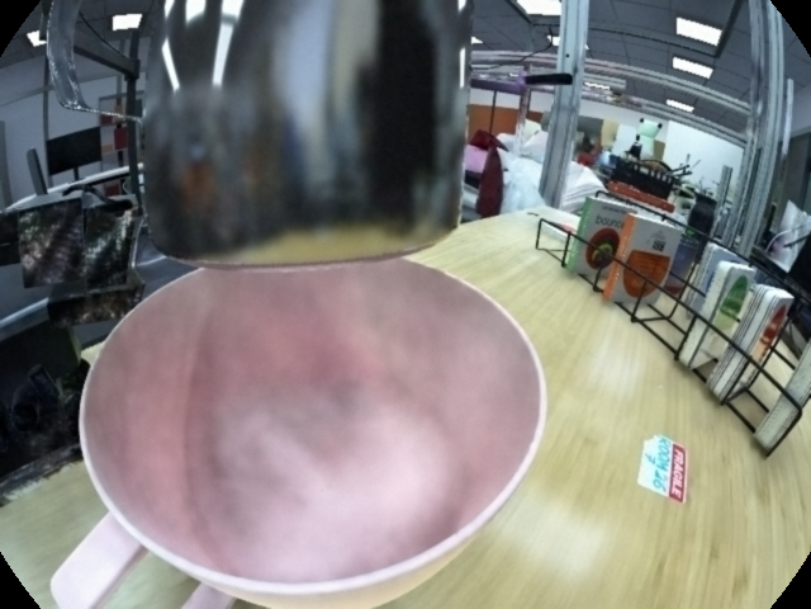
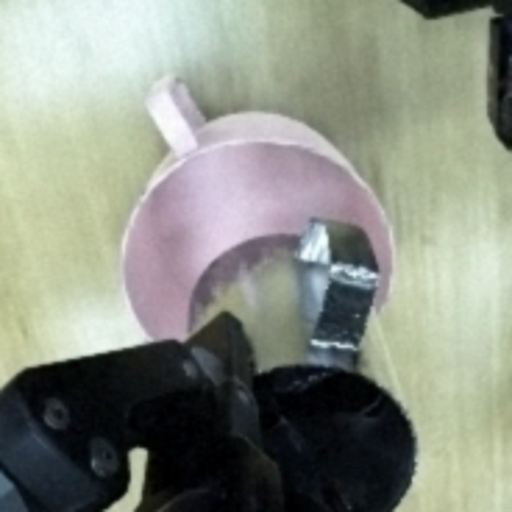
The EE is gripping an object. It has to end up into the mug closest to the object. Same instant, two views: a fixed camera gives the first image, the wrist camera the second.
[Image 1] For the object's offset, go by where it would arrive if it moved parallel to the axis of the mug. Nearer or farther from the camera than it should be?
farther

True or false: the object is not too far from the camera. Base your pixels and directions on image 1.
False

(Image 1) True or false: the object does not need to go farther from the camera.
True

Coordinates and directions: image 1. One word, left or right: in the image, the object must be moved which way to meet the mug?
left

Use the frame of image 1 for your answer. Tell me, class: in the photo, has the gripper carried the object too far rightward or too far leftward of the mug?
It has carried it too far rightward.

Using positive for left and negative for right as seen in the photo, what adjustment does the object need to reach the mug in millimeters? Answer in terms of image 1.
+2.4 mm
